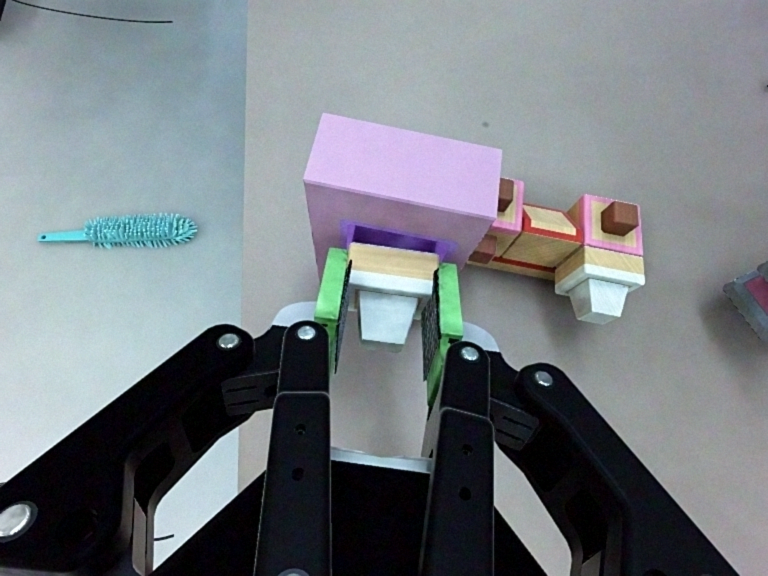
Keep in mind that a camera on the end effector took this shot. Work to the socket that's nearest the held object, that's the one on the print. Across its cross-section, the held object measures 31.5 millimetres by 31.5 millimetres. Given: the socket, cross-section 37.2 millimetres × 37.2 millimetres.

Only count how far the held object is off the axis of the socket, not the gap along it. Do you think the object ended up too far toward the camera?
Yes
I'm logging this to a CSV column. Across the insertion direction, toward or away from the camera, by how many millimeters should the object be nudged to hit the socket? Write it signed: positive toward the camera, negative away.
-3.3
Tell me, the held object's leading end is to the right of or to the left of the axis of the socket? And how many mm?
0.4 mm left
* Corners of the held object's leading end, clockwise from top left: [349, 240], [440, 252], [424, 284], [349, 274]
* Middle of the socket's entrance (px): [393, 256]
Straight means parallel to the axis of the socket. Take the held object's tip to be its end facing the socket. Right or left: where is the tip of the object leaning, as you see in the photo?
left
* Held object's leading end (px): [390, 264]
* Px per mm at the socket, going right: 2.5
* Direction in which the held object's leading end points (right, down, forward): [0.11, -0.93, 0.35]
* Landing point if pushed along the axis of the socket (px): [393, 252]
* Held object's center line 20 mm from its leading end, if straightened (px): [381, 314]
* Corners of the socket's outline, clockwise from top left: [347, 223], [451, 244], [430, 282], [346, 266]
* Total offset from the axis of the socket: 3.4 mm
